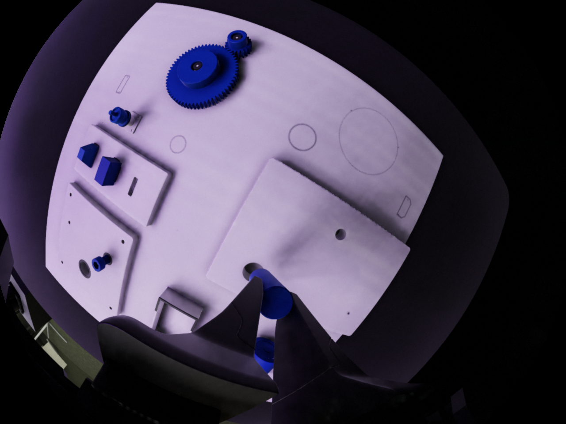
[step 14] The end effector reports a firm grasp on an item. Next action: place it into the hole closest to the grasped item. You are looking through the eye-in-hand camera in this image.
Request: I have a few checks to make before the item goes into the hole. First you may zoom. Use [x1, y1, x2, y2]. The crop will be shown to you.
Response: [210, 240, 340, 370]
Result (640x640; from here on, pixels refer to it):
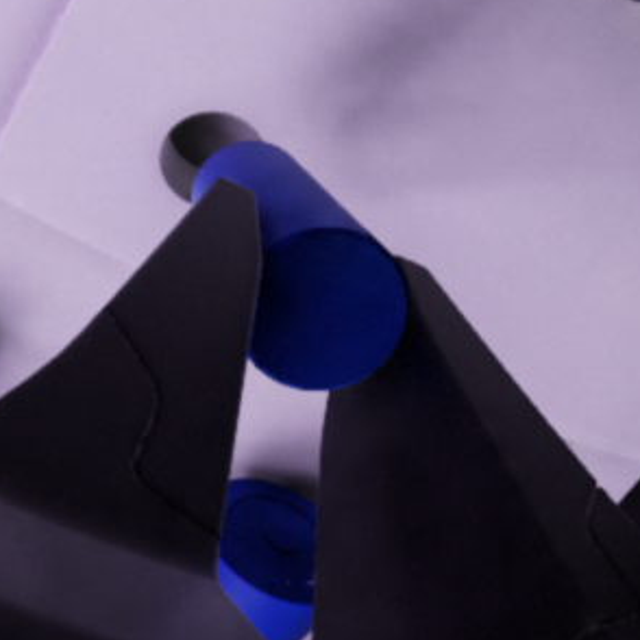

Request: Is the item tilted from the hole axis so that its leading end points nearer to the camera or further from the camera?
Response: Further

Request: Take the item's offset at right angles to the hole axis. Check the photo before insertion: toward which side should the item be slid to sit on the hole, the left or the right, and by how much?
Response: The left, 5.4 mm

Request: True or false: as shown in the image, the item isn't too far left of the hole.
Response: True

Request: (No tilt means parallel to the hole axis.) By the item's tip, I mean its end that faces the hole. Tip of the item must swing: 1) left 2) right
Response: 2

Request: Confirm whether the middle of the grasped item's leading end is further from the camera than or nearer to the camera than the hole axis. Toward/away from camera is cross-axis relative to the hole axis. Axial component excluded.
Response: Nearer

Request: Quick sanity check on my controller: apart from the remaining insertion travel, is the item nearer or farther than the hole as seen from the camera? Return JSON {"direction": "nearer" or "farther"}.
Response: {"direction": "nearer"}

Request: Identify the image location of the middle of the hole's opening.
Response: [214, 161]

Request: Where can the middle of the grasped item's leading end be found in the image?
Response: [250, 196]

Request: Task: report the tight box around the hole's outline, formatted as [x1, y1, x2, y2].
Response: [160, 112, 268, 208]

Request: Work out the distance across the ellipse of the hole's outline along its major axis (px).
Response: 109

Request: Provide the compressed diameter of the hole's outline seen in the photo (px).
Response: 96

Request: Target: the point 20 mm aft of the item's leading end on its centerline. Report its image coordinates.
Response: [273, 233]

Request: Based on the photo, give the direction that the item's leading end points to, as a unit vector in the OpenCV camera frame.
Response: [-0.24, 0.11, 0.96]

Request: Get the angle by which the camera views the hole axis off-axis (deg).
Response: 25

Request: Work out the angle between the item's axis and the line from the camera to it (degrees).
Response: 15

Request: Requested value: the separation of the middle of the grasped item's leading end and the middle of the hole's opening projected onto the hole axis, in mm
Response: 18.6

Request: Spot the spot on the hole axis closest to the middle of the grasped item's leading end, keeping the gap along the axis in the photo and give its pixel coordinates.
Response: [209, 217]

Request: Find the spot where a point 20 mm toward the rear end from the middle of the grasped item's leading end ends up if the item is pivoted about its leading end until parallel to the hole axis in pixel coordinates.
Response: [249, 271]

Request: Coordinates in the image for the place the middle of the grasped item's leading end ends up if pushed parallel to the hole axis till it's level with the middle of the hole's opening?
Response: [250, 142]

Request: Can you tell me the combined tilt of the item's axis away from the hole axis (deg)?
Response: 16
